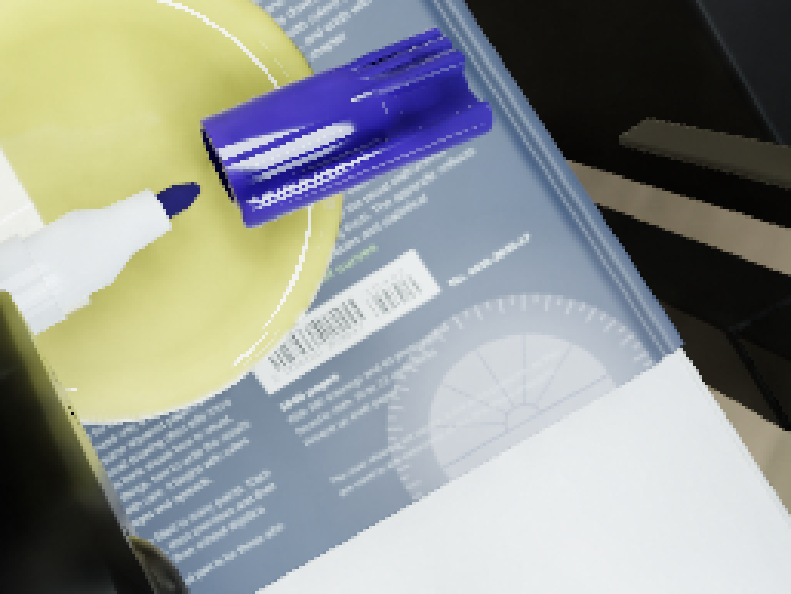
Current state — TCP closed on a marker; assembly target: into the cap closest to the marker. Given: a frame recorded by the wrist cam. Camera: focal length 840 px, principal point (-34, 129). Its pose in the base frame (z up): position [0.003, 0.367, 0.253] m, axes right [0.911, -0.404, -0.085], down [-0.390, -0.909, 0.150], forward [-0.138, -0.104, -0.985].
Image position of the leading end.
(200, 185)
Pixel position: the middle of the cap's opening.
(217, 165)
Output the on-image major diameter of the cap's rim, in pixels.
83
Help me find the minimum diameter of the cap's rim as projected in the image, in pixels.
8
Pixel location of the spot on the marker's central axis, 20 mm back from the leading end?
(88, 248)
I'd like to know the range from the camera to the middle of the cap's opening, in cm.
14.1 cm
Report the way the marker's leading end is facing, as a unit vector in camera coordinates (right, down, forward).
[0.87, -0.49, 0.02]
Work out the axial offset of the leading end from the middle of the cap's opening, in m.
0.004
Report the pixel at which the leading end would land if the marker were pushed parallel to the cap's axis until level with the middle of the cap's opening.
(225, 175)
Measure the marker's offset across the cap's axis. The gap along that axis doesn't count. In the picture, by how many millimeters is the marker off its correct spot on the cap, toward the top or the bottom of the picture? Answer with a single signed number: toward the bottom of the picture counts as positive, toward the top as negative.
+2 mm
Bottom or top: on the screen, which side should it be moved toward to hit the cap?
top
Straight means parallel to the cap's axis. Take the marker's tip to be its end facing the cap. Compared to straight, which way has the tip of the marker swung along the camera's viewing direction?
Away from the camera
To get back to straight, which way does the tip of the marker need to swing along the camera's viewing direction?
Toward the camera
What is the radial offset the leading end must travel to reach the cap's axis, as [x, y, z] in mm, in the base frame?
[0.1, 0.7, -5.0]
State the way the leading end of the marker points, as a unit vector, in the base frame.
[0.98, 0.09, -0.17]
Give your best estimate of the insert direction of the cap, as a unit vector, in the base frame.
[1.00, 0.00, 0.02]
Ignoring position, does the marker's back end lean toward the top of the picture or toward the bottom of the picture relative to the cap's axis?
Down
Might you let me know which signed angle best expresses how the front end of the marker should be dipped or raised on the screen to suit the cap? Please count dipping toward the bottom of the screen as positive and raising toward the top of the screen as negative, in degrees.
+7.6°
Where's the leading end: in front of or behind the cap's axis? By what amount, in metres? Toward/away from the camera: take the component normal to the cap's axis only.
Can't tell exactly from this view: somewhere between 0.021 m in front and 0.002 m behind. A closer look or another angle would help.
